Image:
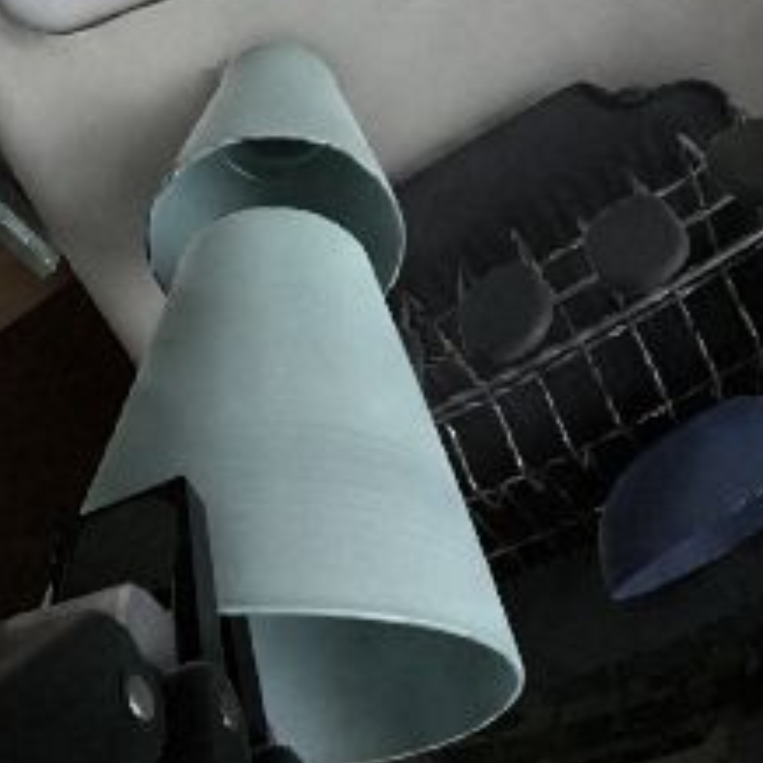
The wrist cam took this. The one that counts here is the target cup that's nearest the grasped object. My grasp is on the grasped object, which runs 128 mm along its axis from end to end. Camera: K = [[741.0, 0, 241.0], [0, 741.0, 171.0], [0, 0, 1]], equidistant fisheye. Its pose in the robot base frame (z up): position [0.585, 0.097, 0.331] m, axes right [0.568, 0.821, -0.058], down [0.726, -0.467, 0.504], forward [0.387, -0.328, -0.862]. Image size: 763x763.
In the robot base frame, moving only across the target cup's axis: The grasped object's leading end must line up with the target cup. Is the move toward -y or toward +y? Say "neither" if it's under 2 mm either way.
-y
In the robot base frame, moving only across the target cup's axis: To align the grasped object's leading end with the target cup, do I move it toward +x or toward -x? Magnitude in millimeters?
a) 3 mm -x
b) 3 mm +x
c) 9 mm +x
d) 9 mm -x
c
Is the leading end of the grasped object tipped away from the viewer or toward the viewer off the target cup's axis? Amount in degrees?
Away, 1°
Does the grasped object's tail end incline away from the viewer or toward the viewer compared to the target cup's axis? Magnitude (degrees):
Toward, 1°
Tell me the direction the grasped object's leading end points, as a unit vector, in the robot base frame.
[0.00, -0.02, -1.00]
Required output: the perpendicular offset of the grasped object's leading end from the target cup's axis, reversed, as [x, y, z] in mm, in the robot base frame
[8.7, -6.3, 0.0]
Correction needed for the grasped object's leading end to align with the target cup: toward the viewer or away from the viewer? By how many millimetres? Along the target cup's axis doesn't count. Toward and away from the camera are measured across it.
Away, 11 mm
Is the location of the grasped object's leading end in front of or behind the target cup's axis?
In front
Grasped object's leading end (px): (275, 283)
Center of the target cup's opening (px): (275, 249)
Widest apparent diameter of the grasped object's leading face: 186 px
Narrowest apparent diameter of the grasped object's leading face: 145 px
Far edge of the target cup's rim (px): (272, 341)
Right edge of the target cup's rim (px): (401, 252)
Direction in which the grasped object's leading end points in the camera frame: [0.04, -0.49, 0.87]
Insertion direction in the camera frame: [0.06, -0.50, 0.86]
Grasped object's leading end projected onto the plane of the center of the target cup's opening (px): (277, 223)
